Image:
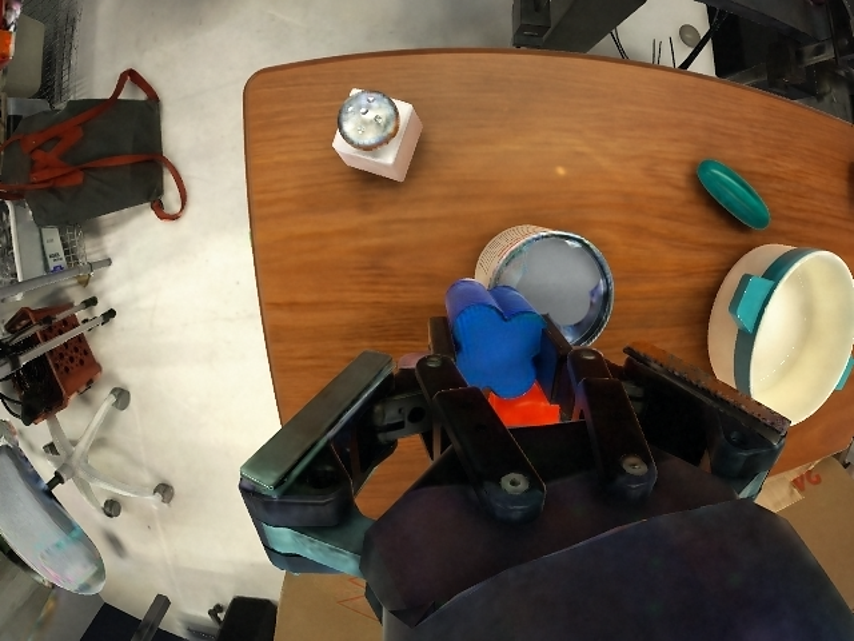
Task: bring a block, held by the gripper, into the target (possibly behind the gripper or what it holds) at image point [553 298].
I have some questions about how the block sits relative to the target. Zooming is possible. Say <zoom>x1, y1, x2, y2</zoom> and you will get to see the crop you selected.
<zoom>270, 20, 740, 490</zoom>
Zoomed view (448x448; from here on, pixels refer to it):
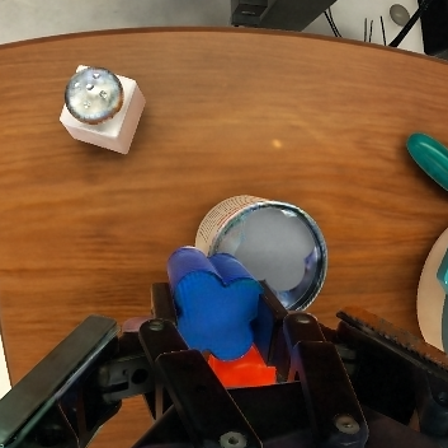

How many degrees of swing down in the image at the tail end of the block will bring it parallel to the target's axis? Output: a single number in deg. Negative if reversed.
-3

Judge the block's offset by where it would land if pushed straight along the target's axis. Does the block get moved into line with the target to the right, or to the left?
right

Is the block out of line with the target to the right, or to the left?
left
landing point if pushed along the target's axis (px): (199, 284)
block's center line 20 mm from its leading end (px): (207, 300)

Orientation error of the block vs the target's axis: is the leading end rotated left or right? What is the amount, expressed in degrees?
2° left
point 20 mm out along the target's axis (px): (283, 275)
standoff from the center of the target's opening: 2.7 mm
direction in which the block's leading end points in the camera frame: [-0.04, -0.32, 0.95]
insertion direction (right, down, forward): [0.00, -0.27, 0.96]
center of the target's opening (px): (270, 265)

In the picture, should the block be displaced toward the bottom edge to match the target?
No

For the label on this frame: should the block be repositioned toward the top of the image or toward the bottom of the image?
Top
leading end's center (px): (200, 285)
